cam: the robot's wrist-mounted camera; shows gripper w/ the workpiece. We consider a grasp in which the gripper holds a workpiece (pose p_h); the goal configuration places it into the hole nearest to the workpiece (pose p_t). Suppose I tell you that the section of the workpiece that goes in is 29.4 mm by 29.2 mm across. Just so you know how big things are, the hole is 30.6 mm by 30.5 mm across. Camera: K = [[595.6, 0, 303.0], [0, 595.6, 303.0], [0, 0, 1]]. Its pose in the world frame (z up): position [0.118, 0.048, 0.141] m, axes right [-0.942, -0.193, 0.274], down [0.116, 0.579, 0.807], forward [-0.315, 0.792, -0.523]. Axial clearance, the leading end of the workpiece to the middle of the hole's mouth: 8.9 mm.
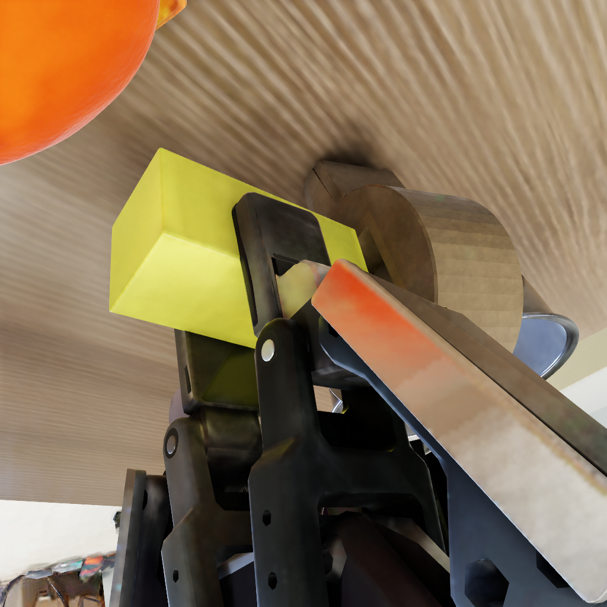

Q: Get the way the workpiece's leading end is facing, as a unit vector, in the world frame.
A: [-0.90, 0.42, 0.14]

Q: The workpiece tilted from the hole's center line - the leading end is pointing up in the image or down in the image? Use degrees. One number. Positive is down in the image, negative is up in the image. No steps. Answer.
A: +13

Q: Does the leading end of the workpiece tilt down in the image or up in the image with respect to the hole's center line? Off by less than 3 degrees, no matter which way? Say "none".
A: down
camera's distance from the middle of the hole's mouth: 17.5 cm

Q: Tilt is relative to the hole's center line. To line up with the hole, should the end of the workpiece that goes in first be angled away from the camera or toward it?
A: toward

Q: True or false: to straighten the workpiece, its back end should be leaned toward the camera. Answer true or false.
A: false

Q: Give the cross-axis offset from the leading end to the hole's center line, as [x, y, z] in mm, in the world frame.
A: [0.1, 0.6, -0.2]
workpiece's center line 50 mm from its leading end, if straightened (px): (161, 290)

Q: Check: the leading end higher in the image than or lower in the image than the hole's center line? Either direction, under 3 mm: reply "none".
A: none
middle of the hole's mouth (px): (359, 298)
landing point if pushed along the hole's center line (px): (360, 297)
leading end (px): (334, 296)
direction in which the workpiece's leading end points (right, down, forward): [0.80, 0.25, 0.54]
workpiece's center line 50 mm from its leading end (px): (173, 243)
